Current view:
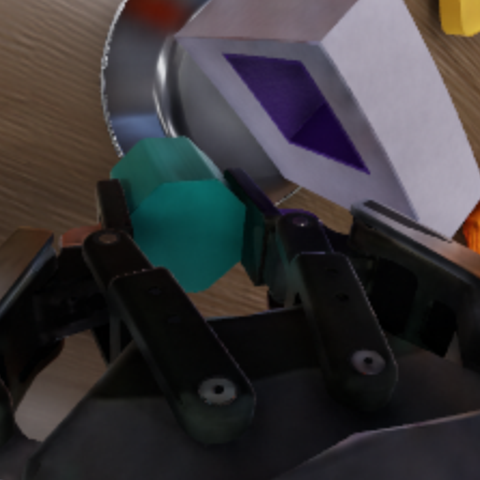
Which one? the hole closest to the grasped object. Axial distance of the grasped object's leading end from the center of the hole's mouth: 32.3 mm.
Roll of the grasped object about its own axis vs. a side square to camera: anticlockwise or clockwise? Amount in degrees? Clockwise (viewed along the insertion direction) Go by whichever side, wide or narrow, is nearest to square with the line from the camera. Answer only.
clockwise, 26°

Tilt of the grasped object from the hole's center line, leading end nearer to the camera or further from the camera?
nearer

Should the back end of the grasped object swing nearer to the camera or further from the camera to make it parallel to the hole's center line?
nearer

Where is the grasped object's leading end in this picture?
x=215, y=170

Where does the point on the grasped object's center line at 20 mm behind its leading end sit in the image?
x=171, y=213

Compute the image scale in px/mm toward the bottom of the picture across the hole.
3.1

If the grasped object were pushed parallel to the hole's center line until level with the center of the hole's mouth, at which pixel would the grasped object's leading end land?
x=282, y=101
